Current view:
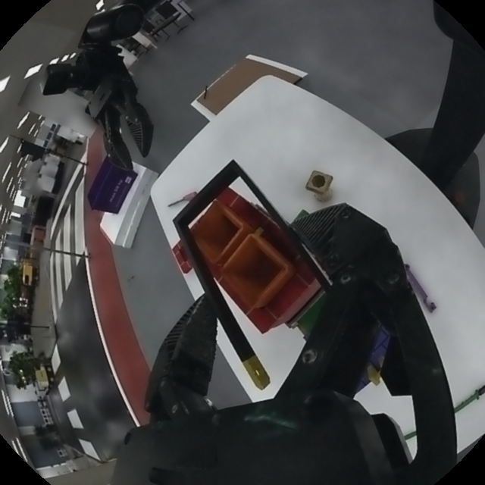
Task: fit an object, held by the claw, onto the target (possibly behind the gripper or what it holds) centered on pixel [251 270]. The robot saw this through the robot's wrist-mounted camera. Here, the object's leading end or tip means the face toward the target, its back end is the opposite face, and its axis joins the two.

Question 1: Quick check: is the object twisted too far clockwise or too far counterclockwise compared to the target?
clockwise
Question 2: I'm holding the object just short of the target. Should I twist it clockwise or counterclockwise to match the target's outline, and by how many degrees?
Counterclockwise, 12 degrees.
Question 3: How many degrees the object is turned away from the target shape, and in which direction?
12° clockwise
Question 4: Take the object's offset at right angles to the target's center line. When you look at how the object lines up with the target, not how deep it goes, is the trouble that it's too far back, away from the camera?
No
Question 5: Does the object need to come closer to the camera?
No.
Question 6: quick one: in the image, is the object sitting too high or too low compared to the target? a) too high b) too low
a
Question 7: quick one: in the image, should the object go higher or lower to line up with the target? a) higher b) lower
b
